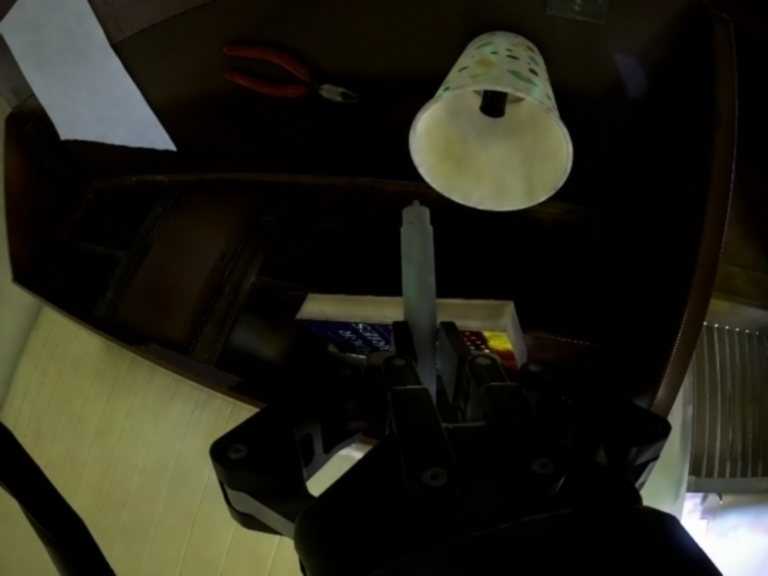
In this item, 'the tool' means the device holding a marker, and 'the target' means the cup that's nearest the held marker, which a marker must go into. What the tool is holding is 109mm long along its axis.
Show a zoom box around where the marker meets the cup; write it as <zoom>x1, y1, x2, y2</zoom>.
<zoom>240, 0, 650, 410</zoom>
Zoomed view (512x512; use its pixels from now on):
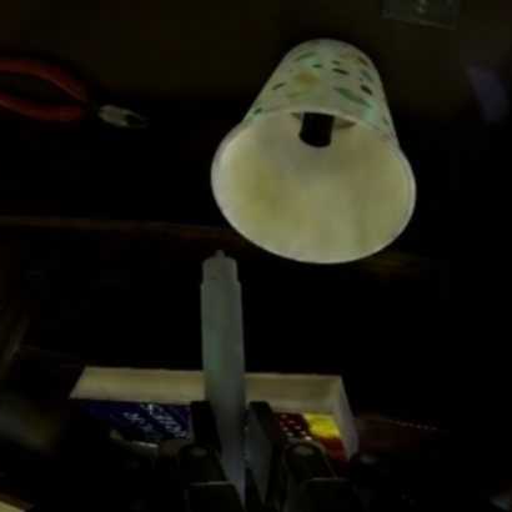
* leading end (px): [218, 250]
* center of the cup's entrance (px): [312, 195]
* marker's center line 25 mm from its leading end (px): [221, 305]
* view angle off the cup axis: 41 deg
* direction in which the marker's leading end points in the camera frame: [0.00, -0.96, 0.27]
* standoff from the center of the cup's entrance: 30.8 mm
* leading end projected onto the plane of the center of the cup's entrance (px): [234, 202]
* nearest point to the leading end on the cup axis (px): [304, 245]
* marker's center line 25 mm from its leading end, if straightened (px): [203, 297]

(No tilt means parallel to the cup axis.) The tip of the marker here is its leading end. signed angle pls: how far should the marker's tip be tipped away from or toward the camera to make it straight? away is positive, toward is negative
+11°

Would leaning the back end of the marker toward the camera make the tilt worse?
No

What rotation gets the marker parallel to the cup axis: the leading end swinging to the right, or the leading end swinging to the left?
right

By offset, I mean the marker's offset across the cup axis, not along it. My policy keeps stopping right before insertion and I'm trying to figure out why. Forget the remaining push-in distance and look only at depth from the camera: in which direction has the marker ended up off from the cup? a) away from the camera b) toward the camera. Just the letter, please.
a

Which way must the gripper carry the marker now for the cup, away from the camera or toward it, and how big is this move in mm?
Toward the camera, 15.9 mm.
